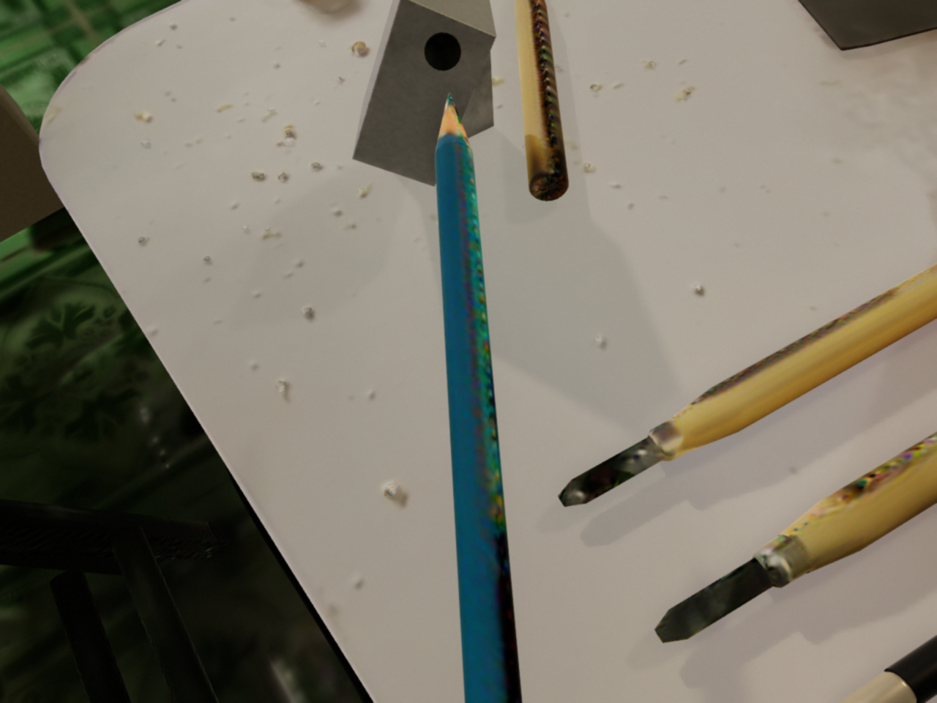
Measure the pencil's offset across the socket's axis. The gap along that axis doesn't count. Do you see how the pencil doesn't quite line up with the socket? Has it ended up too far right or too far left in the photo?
It's ended up too far right.
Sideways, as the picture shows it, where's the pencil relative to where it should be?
Too far right
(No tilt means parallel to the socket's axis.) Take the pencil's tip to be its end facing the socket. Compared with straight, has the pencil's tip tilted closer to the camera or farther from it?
Closer to the camera.
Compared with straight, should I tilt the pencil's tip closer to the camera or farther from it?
Farther from the camera.
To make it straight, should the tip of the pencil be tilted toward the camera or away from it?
The tip should be tilted 19° away from the camera.
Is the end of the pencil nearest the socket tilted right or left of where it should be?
left
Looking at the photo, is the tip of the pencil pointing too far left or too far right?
It's pointing too far left.
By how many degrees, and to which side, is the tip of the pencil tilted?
2° to the left
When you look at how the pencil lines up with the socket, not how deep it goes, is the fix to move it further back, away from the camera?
Yes
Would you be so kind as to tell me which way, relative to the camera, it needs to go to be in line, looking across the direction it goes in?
Away from the camera
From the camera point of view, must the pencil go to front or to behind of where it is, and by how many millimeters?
To behind, 2.9 mm
